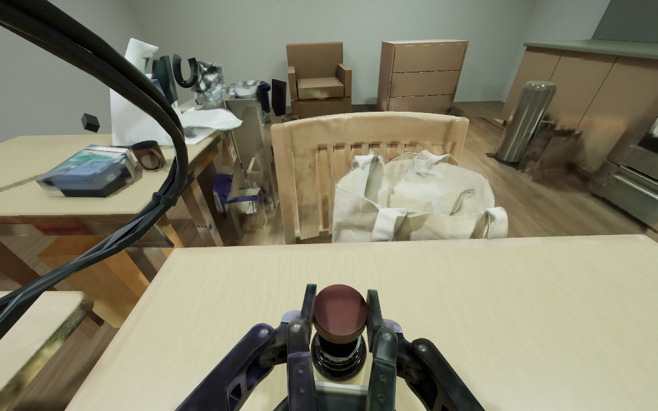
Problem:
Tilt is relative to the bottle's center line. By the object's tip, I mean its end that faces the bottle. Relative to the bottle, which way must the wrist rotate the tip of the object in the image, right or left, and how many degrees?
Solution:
Right, 4 degrees
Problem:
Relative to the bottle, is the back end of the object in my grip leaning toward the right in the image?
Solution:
Yes
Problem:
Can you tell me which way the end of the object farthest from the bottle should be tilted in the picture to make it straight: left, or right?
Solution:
Left
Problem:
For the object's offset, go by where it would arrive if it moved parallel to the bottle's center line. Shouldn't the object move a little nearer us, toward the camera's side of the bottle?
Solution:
Yes
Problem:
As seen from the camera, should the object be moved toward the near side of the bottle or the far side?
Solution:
near
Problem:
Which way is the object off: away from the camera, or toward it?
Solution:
away
